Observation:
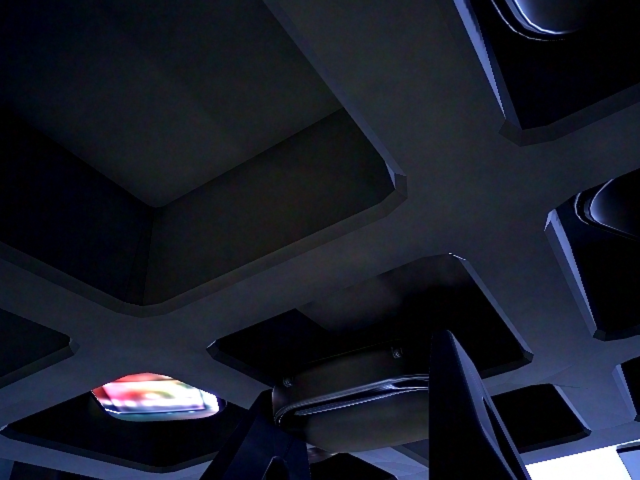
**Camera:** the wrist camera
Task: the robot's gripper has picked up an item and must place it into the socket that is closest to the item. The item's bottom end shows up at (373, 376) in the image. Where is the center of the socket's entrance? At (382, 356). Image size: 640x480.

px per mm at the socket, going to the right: 4.1
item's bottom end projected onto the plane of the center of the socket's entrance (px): (371, 364)
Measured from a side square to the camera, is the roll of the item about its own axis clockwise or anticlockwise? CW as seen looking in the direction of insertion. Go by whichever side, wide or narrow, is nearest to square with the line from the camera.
anticlockwise
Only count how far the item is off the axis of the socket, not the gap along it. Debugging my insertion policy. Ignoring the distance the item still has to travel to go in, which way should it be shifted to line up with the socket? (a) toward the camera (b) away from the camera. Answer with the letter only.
a
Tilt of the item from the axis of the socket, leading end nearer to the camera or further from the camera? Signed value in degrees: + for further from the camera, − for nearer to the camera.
-4
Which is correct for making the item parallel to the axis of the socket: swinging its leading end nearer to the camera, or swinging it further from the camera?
further
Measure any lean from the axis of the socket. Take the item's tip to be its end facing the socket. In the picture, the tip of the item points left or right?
left
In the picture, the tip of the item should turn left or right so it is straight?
right
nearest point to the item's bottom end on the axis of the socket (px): (384, 368)
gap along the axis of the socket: 3 mm
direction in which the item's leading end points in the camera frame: [-0.12, -0.82, 0.56]
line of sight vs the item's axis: 71 degrees
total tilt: 4 degrees
